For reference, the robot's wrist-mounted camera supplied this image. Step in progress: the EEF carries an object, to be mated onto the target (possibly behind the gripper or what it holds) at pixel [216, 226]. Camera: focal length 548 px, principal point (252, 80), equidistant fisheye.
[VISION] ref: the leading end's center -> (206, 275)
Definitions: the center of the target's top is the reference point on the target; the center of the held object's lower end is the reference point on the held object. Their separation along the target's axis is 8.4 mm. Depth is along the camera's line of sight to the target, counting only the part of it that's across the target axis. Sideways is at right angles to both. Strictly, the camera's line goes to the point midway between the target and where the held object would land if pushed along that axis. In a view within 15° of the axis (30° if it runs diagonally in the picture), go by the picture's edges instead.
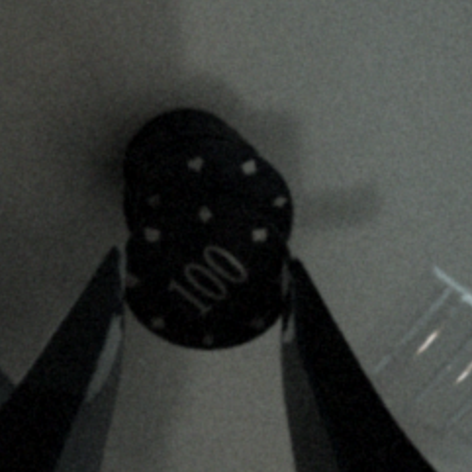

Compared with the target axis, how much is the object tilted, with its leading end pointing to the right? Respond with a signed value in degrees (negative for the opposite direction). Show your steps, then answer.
Leading end at (206, 275)
10 mm back along its center line: (206, 298)
If it were straight, that would be at (217, 299)
The difference has a component of 9.6 px to the left
At about 4.79 px/mm, that's 9.6 / 4.79 = 2.0 mm
Its back end leans asin(2.0 / 10) = 12° that way, so its leading end points to the right
Final answer: 12
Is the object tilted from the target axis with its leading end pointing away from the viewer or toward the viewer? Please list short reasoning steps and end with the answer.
Leading end at (206, 275)
10 mm back along its center line: (206, 298)
If it were straight, that would be at (217, 299)
The difference has a component of 5.0 px toward the viewer
At about 3.83 px/mm, that's 5.0 / 3.83 = 1.3 mm
Its back end leans asin(1.3 / 10) = 7° that way, so its leading end points away from the viewer
Final answer: away
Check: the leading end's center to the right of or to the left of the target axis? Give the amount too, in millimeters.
6.8 mm left
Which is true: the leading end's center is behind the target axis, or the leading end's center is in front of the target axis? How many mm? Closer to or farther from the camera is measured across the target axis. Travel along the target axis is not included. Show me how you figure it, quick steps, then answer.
Leading end at (206, 275), target at (216, 226)
Gap along the axis ≈ 8.4 mm
Pushed straight on, it lands at (199, 257)
Its miss has a component of 21.0 px away from the viewer
Scale that way ≈ 3.64 px/mm
Offset = 21.0 / 3.64 = 5.8 mm
Final answer: 5.8 mm behind
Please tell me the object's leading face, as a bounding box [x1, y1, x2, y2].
[122, 195, 292, 343]
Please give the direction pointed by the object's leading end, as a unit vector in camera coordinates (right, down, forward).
[-0.06, -0.15, 0.99]
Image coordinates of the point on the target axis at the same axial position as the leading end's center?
(225, 242)
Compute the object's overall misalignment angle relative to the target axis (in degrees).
14
